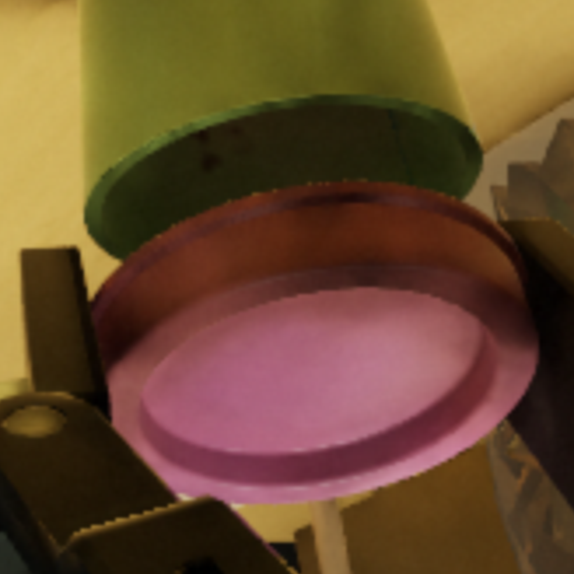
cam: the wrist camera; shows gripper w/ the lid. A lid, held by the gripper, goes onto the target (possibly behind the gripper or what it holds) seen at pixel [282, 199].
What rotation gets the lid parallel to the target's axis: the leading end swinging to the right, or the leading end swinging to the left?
right
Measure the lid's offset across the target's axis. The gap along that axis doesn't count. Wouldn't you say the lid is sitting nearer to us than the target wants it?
No
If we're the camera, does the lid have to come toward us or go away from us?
toward us
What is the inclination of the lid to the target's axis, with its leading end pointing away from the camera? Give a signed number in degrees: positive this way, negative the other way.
12
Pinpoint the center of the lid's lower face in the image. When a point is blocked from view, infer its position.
[300, 325]
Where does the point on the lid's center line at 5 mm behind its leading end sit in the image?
[309, 363]
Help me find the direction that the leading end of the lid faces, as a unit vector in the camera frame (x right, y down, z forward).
[-0.09, -0.74, 0.67]
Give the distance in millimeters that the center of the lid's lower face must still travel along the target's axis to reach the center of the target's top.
14 mm
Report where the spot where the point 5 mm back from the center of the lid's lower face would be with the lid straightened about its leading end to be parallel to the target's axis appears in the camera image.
[308, 368]
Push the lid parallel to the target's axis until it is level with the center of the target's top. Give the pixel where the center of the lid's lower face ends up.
[278, 211]
